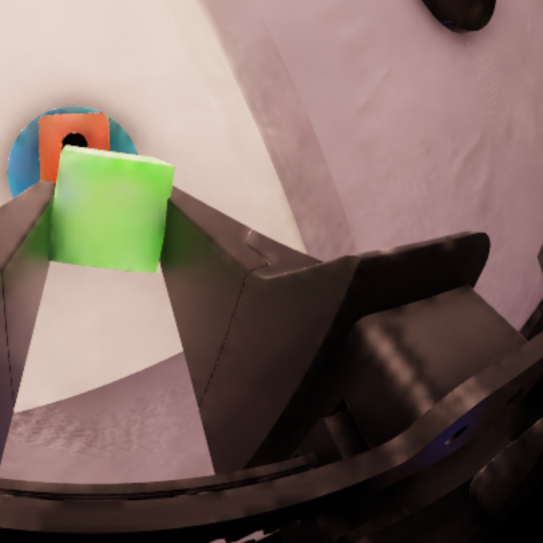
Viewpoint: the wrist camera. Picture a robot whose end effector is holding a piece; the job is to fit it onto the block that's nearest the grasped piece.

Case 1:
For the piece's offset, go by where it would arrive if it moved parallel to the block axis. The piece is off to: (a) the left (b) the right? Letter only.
b
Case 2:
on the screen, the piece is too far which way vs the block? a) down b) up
a
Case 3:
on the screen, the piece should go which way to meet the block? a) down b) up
b
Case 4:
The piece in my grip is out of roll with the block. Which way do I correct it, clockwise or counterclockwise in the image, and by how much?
Counterclockwise, by 11°.
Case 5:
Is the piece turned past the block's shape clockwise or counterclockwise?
clockwise
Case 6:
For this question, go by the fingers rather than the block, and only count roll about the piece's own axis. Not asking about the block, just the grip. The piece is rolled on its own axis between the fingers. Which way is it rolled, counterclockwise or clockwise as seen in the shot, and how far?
Clockwise, 6°
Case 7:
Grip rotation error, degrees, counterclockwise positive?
-6°
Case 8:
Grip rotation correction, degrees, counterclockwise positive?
+6°
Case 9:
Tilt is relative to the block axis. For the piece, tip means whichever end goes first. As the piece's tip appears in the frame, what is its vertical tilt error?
Tip tilted up
